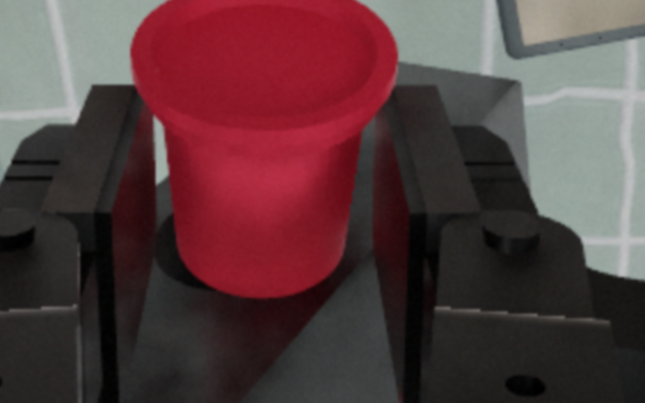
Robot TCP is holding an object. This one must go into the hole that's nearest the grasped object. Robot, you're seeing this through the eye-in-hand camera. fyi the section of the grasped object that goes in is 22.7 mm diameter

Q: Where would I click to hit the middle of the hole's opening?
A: [244, 232]
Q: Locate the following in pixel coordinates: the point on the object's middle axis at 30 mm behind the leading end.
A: [264, 50]
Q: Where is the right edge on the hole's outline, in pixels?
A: [334, 214]
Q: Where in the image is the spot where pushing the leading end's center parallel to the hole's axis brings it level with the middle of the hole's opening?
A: [263, 262]
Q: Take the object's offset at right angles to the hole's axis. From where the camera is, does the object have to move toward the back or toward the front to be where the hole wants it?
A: back
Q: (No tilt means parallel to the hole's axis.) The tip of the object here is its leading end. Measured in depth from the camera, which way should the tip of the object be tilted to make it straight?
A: Toward the camera
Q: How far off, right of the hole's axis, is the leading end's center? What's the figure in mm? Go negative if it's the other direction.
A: 1.7
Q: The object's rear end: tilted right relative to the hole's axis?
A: yes
